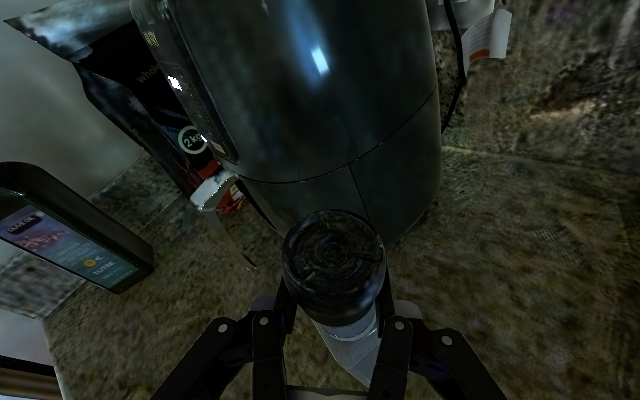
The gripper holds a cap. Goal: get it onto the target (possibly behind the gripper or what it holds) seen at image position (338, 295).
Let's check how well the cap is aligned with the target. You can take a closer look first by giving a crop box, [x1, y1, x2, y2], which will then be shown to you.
[250, 240, 410, 400]
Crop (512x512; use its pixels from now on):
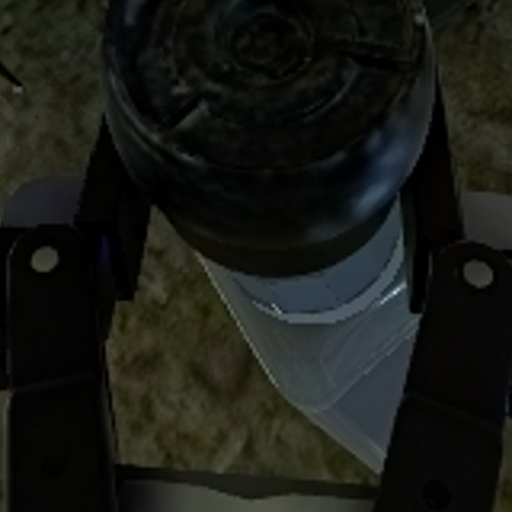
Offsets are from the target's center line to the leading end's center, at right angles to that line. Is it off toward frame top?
No
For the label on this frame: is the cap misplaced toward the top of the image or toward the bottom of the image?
Bottom
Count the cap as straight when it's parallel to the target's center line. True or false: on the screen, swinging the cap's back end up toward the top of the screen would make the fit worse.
True
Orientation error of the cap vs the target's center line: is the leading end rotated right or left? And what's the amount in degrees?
13 deg left
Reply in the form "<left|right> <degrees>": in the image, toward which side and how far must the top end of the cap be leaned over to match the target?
left 13
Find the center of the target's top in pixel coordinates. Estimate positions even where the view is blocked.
[284, 178]
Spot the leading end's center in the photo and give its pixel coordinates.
[275, 149]
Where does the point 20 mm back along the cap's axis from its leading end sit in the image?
[270, 94]
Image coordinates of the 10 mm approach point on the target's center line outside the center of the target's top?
[271, 159]
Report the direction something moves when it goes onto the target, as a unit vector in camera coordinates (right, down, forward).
[0.30, 0.64, 0.70]
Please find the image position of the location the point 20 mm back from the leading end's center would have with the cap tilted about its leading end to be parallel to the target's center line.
[244, 99]
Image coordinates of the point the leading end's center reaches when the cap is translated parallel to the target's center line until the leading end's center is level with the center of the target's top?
[302, 192]
